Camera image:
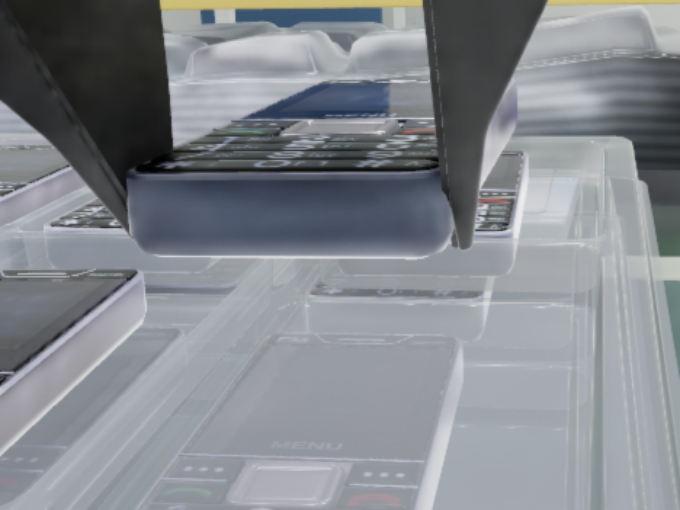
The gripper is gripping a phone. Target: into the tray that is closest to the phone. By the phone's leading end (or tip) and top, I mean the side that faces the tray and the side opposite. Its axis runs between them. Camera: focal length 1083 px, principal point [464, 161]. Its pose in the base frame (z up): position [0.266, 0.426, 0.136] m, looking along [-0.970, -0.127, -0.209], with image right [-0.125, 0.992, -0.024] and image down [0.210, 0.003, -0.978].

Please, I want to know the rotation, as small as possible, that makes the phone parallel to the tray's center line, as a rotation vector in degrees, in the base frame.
[-1, 1, 0]
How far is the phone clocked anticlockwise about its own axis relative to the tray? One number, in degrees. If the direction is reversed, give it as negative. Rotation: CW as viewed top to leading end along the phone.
-0.9
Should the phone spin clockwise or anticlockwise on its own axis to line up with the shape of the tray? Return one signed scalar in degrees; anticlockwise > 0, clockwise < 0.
+0.9
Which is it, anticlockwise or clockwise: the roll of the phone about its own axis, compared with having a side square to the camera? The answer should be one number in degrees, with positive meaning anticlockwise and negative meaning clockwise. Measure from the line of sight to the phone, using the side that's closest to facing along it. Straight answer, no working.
-13.7
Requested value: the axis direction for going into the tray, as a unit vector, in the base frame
[0.00, 0.00, -1.00]
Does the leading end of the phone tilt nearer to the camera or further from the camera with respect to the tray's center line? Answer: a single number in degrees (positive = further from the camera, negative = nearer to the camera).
-1.1
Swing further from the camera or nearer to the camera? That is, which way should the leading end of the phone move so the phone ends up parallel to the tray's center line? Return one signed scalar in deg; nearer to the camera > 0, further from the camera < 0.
-1.1
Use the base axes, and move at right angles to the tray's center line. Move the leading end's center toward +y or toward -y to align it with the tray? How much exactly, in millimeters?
+y, 7.2 mm
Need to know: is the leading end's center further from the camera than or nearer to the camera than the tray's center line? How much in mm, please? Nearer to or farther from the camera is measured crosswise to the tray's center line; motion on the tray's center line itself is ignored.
Further, 11.9 mm
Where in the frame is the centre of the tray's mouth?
[399, 343]
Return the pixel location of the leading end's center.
[368, 182]
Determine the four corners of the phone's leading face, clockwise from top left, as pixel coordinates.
[129, 262], [326, 135], [515, 134], [441, 264]
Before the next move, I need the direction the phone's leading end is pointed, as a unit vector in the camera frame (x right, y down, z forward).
[0.03, 0.98, 0.19]
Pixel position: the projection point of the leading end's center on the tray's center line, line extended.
[393, 195]
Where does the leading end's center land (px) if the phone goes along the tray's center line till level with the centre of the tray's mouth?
[374, 323]
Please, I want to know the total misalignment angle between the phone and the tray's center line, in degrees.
1.2°
